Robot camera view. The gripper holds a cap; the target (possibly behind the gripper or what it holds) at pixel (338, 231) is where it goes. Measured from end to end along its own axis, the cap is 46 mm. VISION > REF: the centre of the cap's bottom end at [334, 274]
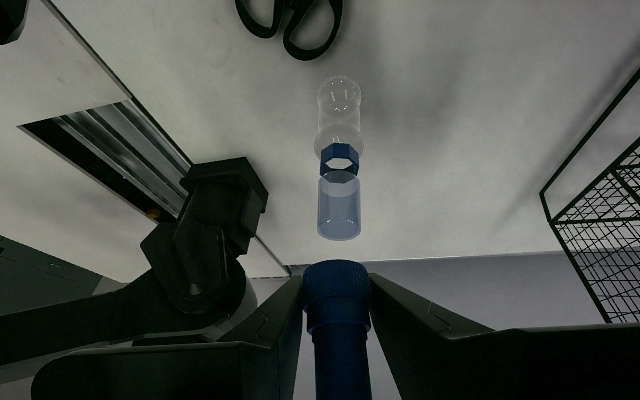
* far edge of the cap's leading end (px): [335, 288]
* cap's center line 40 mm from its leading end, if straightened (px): [333, 393]
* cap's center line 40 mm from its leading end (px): [343, 393]
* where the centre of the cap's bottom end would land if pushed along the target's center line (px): [335, 234]
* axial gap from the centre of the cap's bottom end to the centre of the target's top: 19 mm
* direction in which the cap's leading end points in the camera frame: [-0.03, -0.74, 0.67]
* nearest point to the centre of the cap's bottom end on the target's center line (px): [338, 272]
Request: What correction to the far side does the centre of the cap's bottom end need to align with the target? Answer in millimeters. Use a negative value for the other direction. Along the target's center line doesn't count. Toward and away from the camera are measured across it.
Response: -3
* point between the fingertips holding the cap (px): [328, 285]
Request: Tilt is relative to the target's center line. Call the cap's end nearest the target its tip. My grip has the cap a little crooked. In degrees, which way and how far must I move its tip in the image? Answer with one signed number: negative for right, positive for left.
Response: -5°
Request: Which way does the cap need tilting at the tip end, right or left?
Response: Right
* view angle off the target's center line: 60 degrees
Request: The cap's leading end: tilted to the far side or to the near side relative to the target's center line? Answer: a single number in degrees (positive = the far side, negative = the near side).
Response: 5
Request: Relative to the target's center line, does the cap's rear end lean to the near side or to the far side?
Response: near side
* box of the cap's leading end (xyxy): [302, 258, 367, 288]
